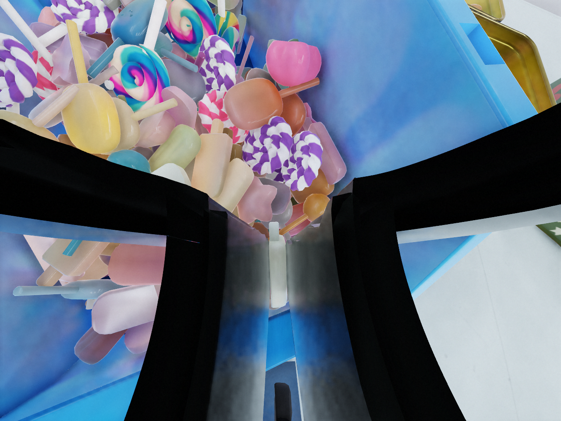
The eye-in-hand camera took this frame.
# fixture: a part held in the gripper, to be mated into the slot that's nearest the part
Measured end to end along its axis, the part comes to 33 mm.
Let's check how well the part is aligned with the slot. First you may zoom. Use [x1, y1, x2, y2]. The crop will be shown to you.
[100, 111, 410, 421]
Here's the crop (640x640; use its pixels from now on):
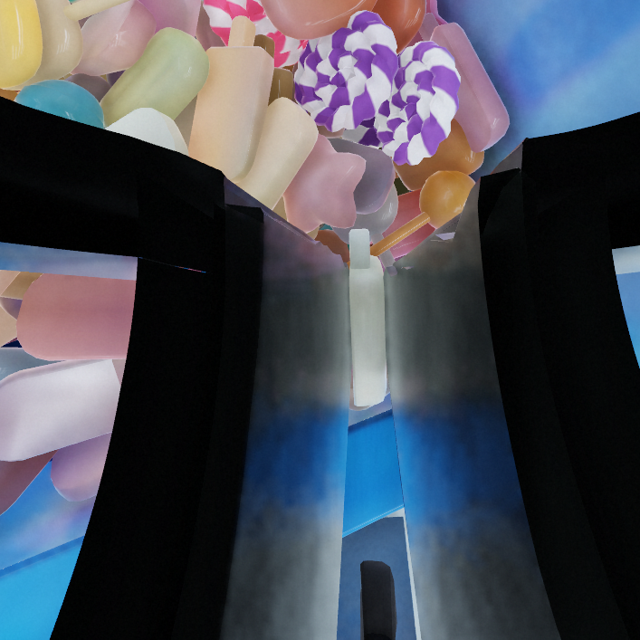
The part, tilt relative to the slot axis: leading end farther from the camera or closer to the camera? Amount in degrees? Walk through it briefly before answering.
Leading end at (369, 391)
30 mm back along its center line: (364, 244)
If it were straight, that would be at (363, 242)
The difference has a component of 1.8 px closer to the camera
At about 1.68 px/mm, that's 1.8 / 1.68 = 1.1 mm
Its rear end leans asin(1.1 / 30) = 2° that way, so its leading end points farther from the camera
So: farther, 2 degrees
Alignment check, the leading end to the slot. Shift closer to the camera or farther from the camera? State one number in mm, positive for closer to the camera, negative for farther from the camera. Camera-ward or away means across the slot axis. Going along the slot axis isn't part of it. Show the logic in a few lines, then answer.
Leading end at (369, 391), slot at (377, 601)
Gap along the axis ≈ 37.8 mm
Pushed straight in, it lands at (375, 549)
Its miss has a component of 51.7 px farther from the camera
Scale that way ≈ 5.33 px/mm
Offset = 51.7 / 5.33 = 9.7 mm
So: 9.7
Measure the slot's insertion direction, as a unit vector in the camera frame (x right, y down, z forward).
[0.03, 0.98, 0.21]
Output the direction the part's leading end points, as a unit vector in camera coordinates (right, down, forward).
[0.02, 0.97, 0.24]
